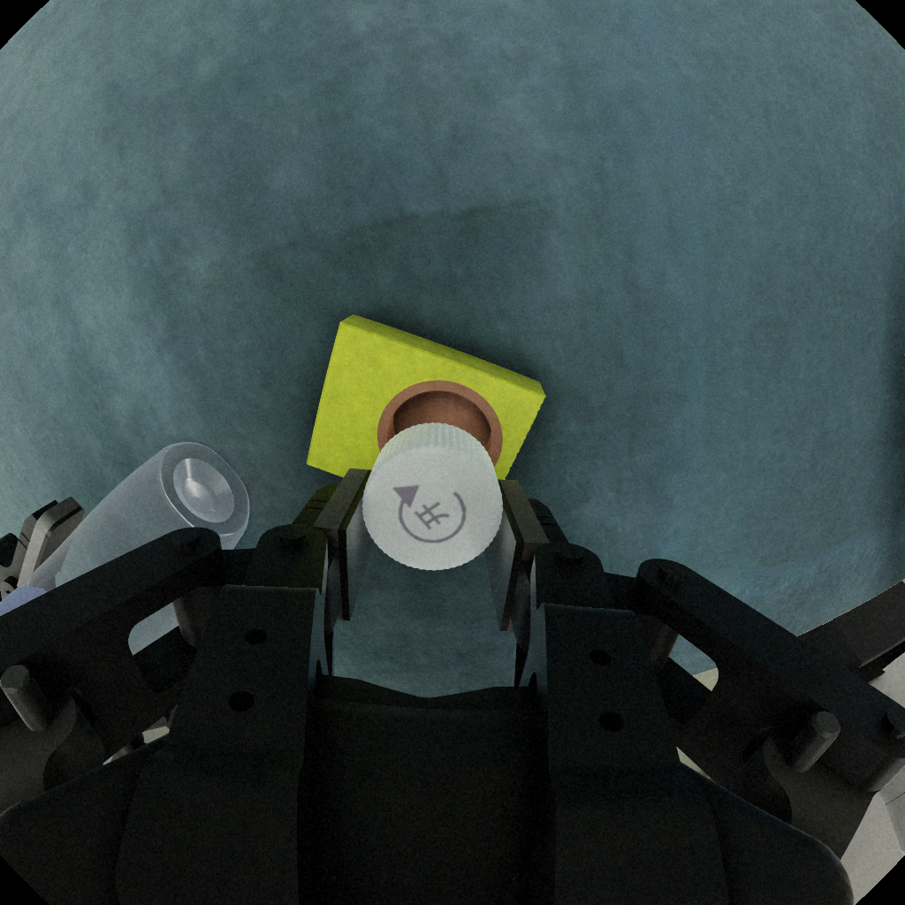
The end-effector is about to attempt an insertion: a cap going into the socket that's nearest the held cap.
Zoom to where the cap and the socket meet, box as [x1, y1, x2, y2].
[300, 320, 540, 560]
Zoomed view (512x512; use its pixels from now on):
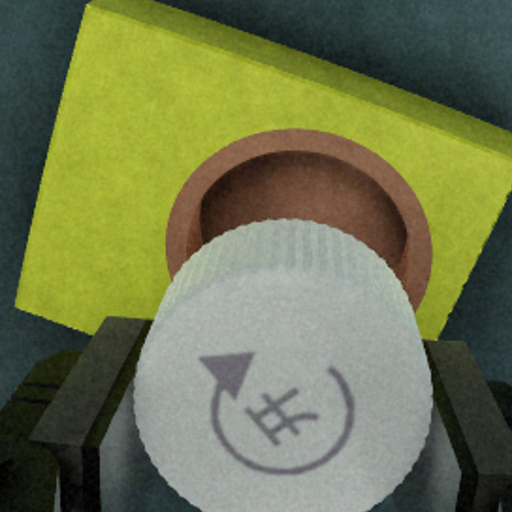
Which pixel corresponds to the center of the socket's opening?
[297, 257]
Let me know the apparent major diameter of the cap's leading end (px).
260 px
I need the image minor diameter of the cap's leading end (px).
239 px
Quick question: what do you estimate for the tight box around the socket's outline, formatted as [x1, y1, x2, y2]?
[186, 150, 410, 352]
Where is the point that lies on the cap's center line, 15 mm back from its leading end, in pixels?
[283, 398]
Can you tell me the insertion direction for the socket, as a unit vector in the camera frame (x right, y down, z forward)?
[0.05, -0.46, 0.88]
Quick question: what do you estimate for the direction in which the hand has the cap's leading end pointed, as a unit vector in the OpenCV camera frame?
[-0.02, -0.32, 0.95]
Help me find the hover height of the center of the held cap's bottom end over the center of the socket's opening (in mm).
24.1 mm
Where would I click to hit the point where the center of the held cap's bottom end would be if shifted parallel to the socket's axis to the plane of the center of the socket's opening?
[301, 257]
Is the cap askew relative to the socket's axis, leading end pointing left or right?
Left
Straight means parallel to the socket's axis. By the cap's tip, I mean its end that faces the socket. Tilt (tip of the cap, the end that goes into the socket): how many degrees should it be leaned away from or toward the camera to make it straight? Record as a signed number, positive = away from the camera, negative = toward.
-10°
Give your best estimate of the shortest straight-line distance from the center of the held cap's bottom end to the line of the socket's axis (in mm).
0.5 mm
